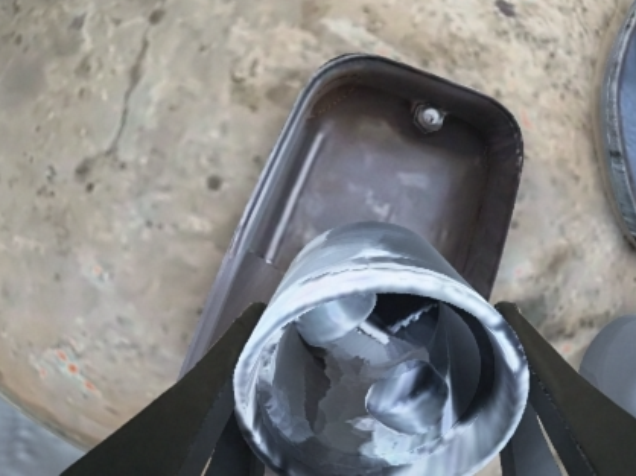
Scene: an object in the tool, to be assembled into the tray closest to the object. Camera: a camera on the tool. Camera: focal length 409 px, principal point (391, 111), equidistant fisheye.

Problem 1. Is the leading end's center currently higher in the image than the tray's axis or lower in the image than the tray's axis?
Lower
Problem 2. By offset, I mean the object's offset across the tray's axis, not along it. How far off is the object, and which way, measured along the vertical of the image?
3.3 mm toward the bottom
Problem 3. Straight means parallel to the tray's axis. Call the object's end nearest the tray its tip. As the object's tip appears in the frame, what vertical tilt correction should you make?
Tip tilted down
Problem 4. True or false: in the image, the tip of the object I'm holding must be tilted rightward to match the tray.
False
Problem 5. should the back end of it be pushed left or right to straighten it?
right
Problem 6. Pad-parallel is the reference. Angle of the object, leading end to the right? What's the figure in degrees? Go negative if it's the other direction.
1
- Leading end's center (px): (365, 304)
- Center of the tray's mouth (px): (354, 291)
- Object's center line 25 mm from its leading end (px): (361, 338)
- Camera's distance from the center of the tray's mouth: 14.2 cm
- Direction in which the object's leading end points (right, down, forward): [-0.02, 0.08, 1.00]
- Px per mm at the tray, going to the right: 3.0
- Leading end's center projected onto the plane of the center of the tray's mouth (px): (363, 300)
